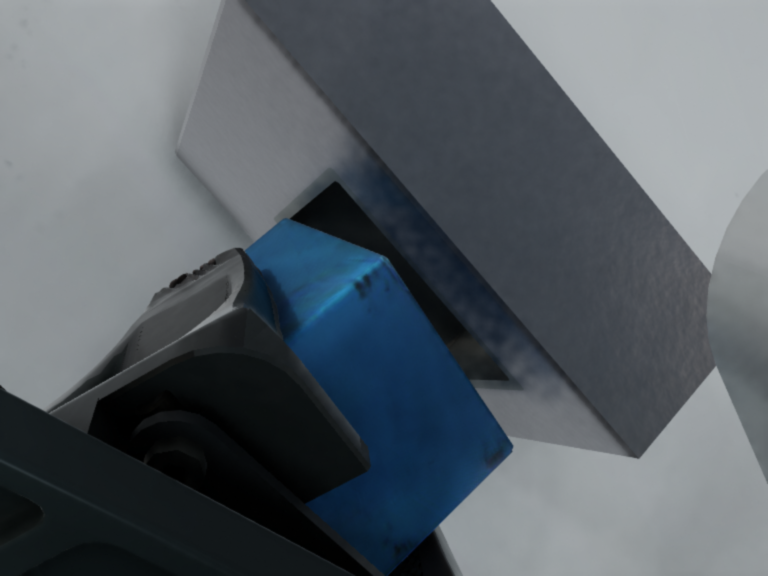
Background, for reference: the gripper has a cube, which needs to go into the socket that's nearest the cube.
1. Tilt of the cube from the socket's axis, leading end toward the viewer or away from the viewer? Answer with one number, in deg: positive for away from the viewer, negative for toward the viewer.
-4
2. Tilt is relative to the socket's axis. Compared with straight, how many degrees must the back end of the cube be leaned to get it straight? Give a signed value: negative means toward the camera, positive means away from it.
-4°
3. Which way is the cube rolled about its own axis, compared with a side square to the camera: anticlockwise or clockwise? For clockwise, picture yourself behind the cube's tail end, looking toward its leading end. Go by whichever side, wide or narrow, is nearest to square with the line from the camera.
Clockwise
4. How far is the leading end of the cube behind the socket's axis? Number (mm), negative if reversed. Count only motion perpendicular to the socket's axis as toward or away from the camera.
-9
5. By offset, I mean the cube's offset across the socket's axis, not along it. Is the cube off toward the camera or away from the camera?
toward the camera
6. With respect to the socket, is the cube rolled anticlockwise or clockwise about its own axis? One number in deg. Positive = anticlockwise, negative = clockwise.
-19
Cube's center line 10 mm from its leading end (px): [358, 357]
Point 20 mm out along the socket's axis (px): [318, 357]
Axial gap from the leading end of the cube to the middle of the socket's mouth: 6 mm
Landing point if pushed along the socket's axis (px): [412, 307]
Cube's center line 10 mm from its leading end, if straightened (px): [360, 358]
